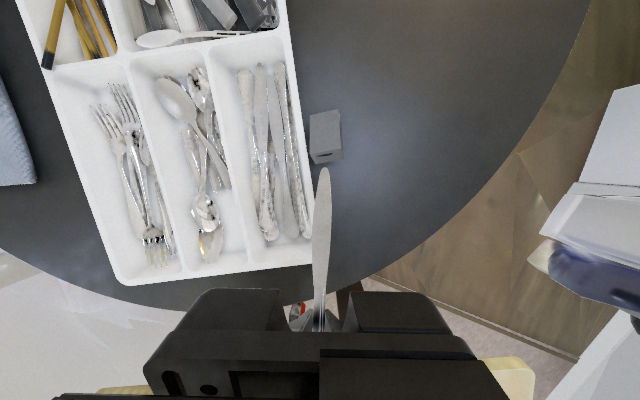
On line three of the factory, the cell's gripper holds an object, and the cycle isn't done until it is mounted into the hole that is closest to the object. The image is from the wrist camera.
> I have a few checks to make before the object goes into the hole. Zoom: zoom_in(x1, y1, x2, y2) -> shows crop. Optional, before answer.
zoom_in(270, 130, 370, 230)
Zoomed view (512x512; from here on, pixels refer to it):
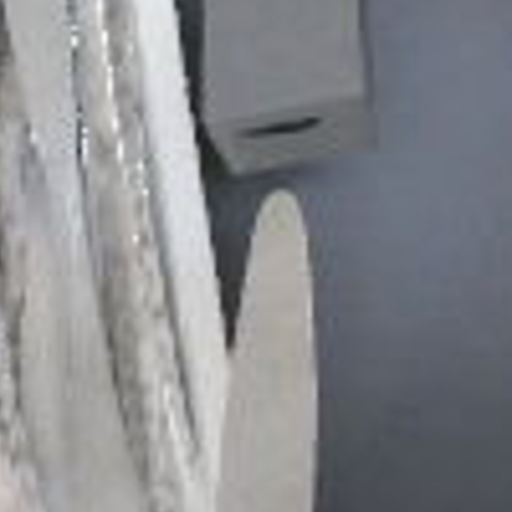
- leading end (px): (280, 191)
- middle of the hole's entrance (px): (277, 129)
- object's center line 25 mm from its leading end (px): (276, 303)
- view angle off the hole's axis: 55°
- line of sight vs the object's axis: 58°
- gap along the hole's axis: 19 mm
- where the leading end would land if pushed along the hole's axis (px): (277, 113)
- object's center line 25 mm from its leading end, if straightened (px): (283, 303)
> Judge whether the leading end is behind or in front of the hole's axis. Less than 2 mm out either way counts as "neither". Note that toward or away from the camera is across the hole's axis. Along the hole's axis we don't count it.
in front
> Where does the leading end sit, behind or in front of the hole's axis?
in front
